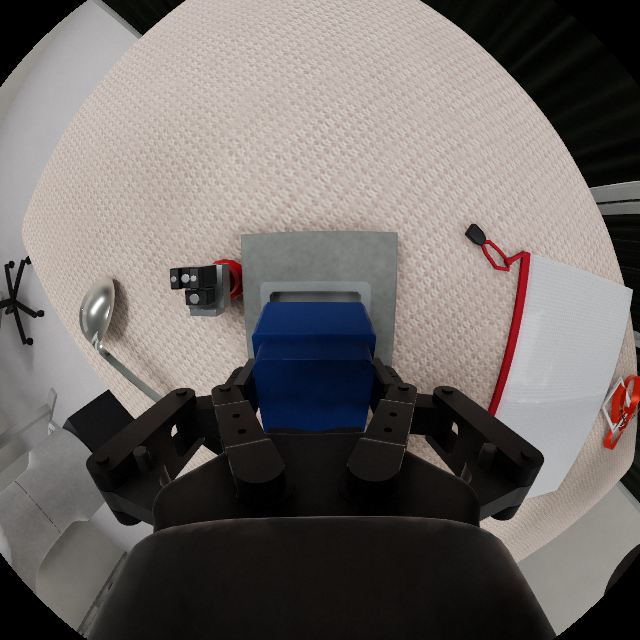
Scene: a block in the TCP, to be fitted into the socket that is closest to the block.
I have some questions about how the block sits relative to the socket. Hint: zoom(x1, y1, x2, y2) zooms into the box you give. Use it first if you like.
zoom(230, 260, 410, 440)
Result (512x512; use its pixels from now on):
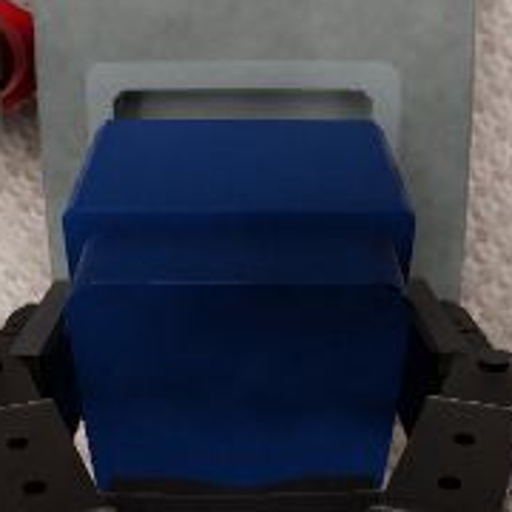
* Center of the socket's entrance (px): [242, 219]
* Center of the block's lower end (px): [240, 244]
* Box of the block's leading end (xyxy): [96, 117, 383, 348]
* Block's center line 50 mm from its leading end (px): [238, 403]
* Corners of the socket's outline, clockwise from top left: [111, 89], [372, 89], [364, 338], [126, 333]
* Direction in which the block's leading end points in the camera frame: [-0.01, -0.46, 0.89]
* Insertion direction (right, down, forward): [0.07, -0.24, 0.97]
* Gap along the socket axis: 0.0164 m
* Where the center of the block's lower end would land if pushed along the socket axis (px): [245, 221]
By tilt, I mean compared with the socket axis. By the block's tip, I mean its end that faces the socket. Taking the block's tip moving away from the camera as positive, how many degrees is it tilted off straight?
-12°
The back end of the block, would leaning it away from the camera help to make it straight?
No
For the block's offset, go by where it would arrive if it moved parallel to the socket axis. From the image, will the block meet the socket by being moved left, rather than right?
Yes
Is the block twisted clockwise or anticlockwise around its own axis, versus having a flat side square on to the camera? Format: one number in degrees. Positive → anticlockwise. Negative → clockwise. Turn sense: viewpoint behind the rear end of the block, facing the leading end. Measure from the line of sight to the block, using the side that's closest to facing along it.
+1
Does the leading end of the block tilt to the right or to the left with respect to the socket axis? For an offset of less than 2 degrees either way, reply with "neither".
Left
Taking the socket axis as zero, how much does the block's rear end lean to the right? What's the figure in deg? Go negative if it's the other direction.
+7
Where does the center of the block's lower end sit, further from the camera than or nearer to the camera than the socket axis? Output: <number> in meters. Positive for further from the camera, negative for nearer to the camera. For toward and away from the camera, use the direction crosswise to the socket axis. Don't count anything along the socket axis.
+0.0004
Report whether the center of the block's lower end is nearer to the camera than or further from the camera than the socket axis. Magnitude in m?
Further, 0.0004 m
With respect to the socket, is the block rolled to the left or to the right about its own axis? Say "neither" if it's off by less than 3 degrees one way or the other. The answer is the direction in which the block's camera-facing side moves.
neither
